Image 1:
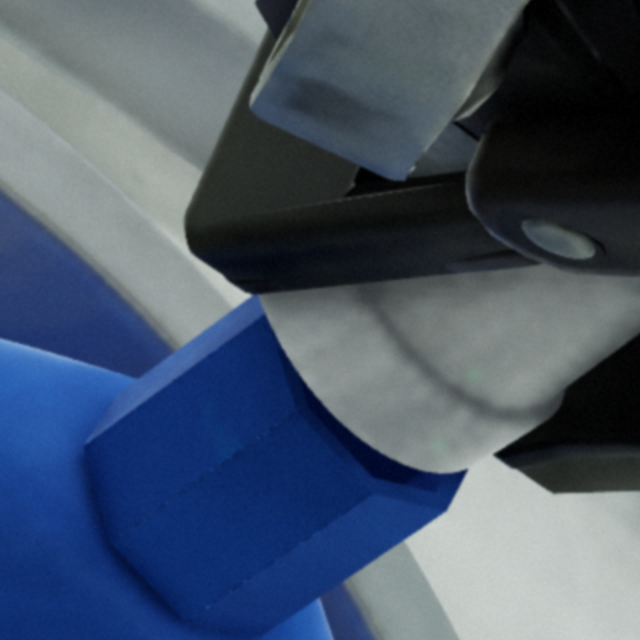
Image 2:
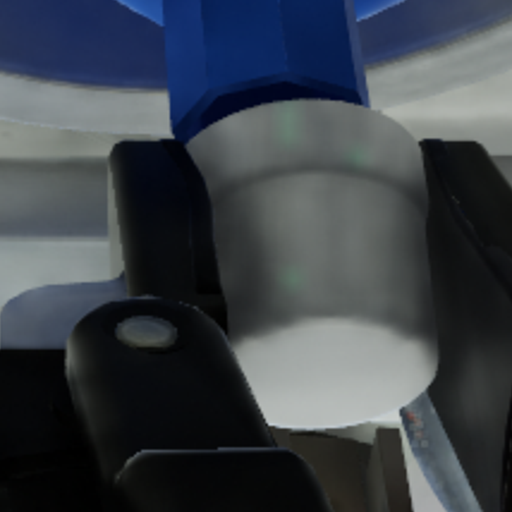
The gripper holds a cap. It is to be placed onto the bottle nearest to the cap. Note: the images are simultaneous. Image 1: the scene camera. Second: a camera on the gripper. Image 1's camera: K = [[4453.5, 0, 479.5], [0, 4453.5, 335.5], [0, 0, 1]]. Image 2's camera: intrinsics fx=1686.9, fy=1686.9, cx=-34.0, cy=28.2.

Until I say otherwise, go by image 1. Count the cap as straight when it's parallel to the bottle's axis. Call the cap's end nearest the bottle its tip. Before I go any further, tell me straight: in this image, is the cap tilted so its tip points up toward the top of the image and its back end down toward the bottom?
Yes
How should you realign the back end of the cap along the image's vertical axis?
Tilt it up
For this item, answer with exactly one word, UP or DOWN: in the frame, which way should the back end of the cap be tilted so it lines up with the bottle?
UP
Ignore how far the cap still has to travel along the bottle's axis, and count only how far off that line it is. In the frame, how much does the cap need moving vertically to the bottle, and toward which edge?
4 mm, toward the bottom edge
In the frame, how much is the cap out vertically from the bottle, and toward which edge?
4 mm, toward the top edge
